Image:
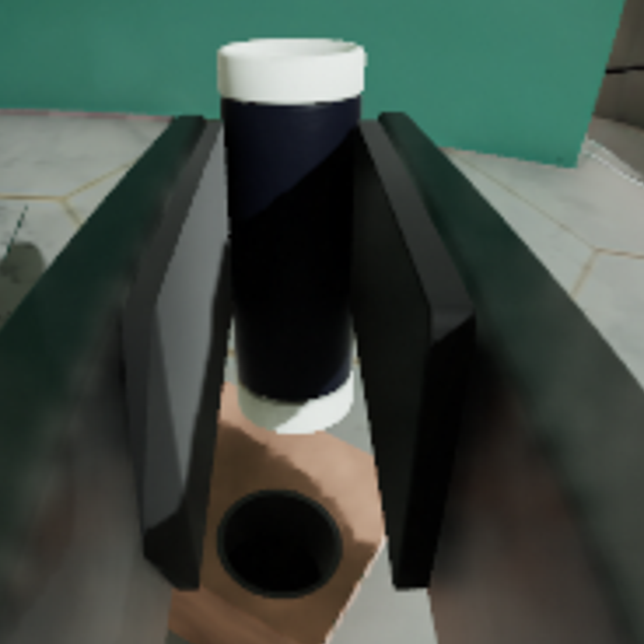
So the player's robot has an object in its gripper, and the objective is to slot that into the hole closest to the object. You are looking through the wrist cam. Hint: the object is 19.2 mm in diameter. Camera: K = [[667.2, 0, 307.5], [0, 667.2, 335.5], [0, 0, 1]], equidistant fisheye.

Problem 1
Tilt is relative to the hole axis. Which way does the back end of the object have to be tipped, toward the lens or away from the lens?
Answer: Toward the lens

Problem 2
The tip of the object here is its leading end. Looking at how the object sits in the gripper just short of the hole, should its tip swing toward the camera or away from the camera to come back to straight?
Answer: Its tip should swing 11° away from the camera.

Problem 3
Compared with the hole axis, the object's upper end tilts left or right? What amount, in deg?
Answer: 9° left

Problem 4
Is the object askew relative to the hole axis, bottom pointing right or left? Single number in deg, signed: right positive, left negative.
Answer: 9

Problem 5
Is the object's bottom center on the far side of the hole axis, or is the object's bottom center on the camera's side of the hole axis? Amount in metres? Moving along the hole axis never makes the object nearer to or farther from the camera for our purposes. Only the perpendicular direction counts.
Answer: 0.014 m to the far side

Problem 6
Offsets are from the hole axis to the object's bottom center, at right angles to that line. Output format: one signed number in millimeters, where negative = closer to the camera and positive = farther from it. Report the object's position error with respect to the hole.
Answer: 14

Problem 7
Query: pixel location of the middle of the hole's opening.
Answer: [279, 541]

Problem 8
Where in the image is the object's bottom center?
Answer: [294, 398]

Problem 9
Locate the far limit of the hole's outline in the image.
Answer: [288, 495]

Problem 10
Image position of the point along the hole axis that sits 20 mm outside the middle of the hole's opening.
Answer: [292, 483]

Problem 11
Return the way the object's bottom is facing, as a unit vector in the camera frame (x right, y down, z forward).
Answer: [0.00, 0.85, 0.53]

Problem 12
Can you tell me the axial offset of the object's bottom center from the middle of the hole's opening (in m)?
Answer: 0.025

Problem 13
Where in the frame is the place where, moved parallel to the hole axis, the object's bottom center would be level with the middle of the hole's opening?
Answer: [279, 479]

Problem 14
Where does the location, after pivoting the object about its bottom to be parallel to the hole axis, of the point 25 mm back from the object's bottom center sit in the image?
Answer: [316, 284]

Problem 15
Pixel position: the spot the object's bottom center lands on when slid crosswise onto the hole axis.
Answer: [296, 466]
